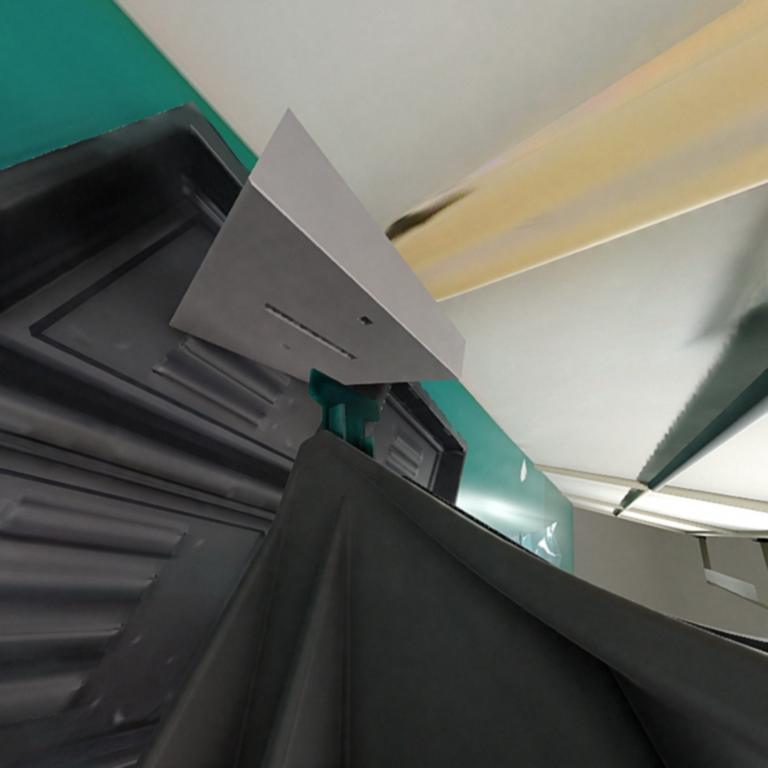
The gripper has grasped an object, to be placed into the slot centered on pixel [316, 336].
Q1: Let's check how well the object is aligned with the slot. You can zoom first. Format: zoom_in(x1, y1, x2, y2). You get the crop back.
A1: zoom_in(210, 220, 470, 480)
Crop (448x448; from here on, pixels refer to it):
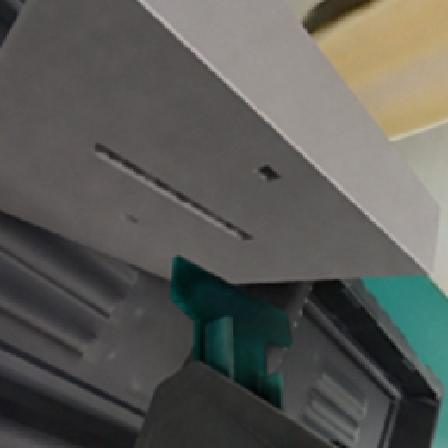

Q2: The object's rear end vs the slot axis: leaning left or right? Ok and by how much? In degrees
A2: 13° right

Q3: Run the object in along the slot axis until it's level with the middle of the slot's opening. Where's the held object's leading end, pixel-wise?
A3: (255,227)

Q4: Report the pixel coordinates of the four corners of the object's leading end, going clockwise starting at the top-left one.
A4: (173,257), (178,254), (288,311), (283,312)

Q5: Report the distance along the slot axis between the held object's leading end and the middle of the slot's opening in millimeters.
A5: 20.3 mm

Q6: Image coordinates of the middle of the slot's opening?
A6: (183,200)

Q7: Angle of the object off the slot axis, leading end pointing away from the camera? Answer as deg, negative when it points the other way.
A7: +18

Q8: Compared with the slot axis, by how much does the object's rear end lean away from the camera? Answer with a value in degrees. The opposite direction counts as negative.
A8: -18

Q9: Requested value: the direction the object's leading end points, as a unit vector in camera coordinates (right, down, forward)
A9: [-0.10, -0.86, 0.49]

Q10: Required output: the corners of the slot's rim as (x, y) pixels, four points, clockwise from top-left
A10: (86,150), (98,142), (255,238), (241,240)

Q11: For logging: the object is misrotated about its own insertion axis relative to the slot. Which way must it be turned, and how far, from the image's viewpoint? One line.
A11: counterclockwise 4 degrees

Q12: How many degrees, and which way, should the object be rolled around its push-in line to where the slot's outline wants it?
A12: 4° counterclockwise.

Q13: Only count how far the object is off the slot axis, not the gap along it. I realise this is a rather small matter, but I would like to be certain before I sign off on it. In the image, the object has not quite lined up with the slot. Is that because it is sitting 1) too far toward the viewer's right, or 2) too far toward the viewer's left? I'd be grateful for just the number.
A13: 1
